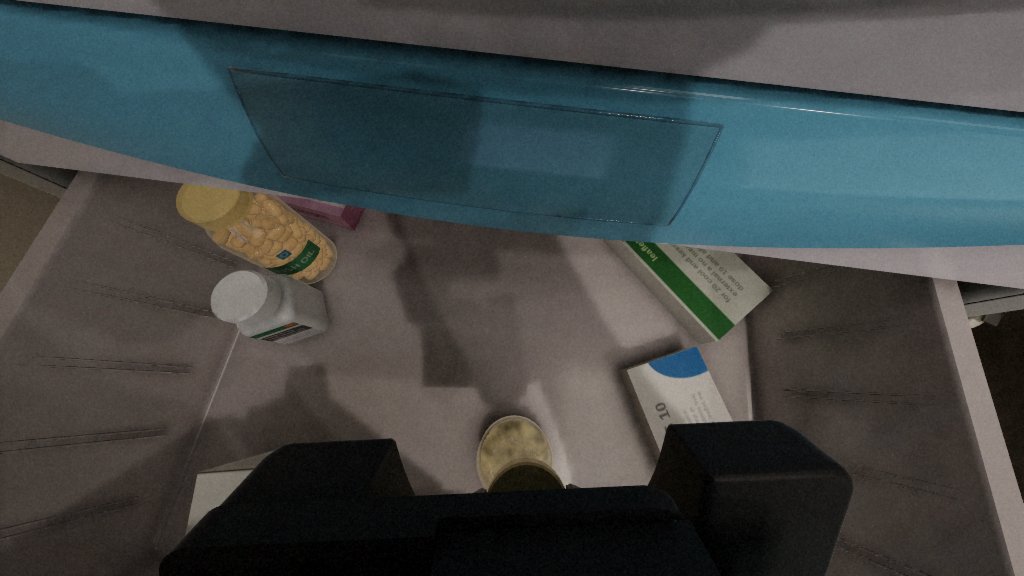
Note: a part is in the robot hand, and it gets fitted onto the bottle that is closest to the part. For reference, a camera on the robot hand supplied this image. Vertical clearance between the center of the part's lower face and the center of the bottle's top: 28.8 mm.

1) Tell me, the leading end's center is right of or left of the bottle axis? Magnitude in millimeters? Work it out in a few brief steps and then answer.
Leading end at (526, 502), bottle at (515, 470)
Gap along the axis ≈ 28.8 mm
Pushed straight on, it lands at (523, 483)
Its miss has a component of 7.6 px right
Scale that way ≈ 1.83 px/mm
Offset = 7.6 / 1.83 = 4.2 mm
Final answer: right, 4.2 mm
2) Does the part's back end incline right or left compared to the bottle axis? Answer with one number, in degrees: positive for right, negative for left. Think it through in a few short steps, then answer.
Leading end at (526, 502)
10 mm back along its center line: (527, 511)
If it were straight, that would be at (528, 511)
The difference has a component of 0.5 px left
At about 2.36 px/mm, that's 0.5 / 2.36 = 0.2 mm
Its back end leans asin(0.2 / 10) = 1° that way, so its leading end points right
Final answer: -1
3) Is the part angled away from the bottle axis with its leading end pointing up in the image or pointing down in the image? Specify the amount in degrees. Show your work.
Leading end at (526, 502)
10 mm back along its center line: (527, 511)
If it were straight, that would be at (528, 511)
The difference has a component of 0.3 px up in the image
At about 2.75 px/mm, that's 0.3 / 2.75 = 0.1 mm
Its back end leans asin(0.1 / 10) = 1° that way, so its leading end points down in the image
Final answer: down, 1°
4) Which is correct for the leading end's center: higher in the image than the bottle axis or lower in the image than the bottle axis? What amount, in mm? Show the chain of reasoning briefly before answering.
Leading end at (526, 502), bottle at (515, 470)
Gap along the axis ≈ 28.8 mm
Pushed straight on, it lands at (523, 483)
Its miss has a component of 13.5 px down in the image
Scale that way ≈ 2.08 px/mm
Offset = 13.5 / 2.08 = 6.5 mm
Final answer: lower, 6.5 mm
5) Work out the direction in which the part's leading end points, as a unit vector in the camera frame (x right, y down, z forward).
[0.01, 0.30, 0.95]
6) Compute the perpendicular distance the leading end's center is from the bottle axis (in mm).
7.7 mm
